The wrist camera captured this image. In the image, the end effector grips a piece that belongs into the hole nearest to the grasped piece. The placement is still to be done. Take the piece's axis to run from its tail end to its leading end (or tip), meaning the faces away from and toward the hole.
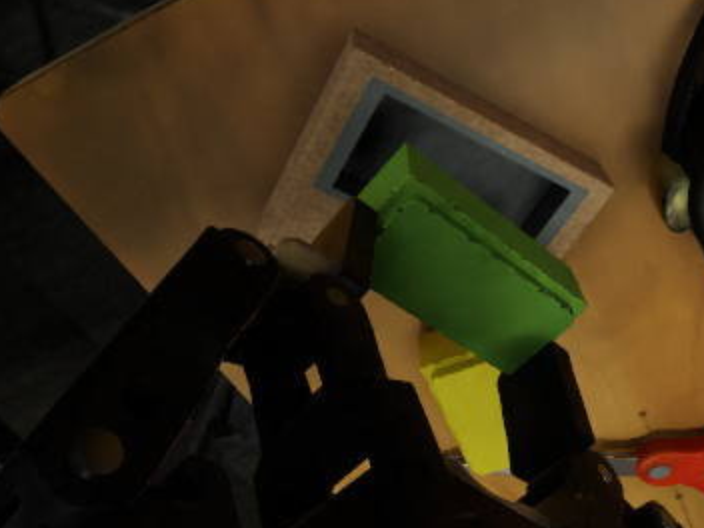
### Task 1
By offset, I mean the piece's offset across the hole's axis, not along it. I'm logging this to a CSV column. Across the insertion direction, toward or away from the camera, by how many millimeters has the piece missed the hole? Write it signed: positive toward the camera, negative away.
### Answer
-6.7
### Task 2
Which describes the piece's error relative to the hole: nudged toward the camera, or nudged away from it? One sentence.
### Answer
It's nudged away from the camera.
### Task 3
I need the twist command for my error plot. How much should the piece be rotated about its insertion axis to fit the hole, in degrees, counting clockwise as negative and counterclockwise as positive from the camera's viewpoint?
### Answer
11°
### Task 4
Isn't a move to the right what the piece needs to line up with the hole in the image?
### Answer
Yes
